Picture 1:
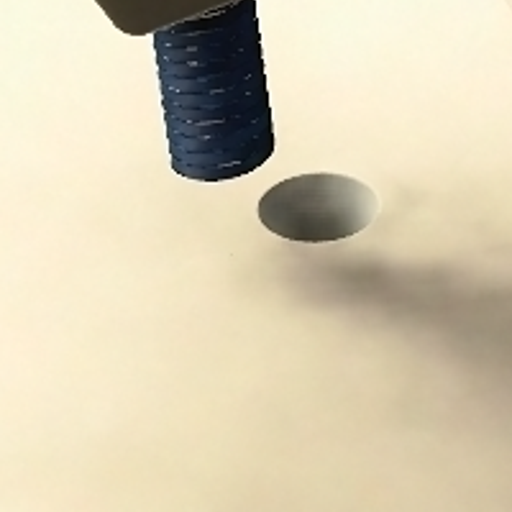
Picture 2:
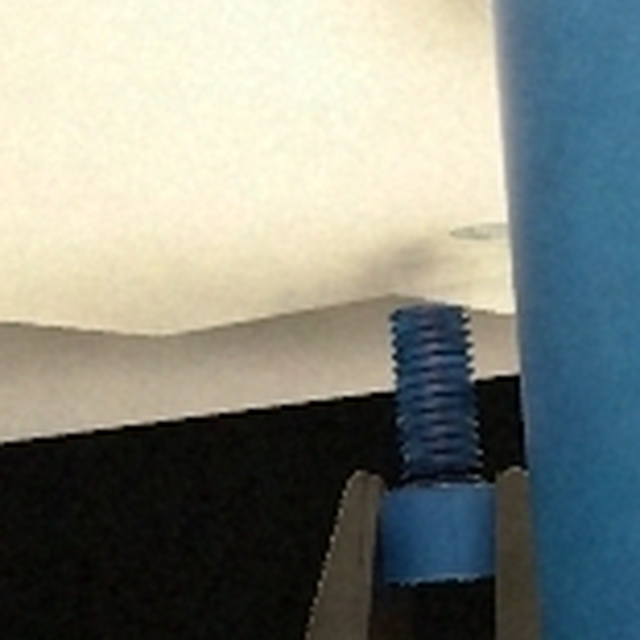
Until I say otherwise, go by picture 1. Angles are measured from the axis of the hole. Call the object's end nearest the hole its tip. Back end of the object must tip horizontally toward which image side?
Right
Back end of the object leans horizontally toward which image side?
Left
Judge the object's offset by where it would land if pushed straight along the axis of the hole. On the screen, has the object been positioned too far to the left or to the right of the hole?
It has been positioned too far to the left.
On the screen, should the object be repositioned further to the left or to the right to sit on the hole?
It should be repositioned further to the right.
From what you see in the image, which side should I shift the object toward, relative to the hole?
The right
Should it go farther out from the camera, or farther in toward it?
Farther out from the camera, 5 mm.
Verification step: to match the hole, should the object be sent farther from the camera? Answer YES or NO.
YES
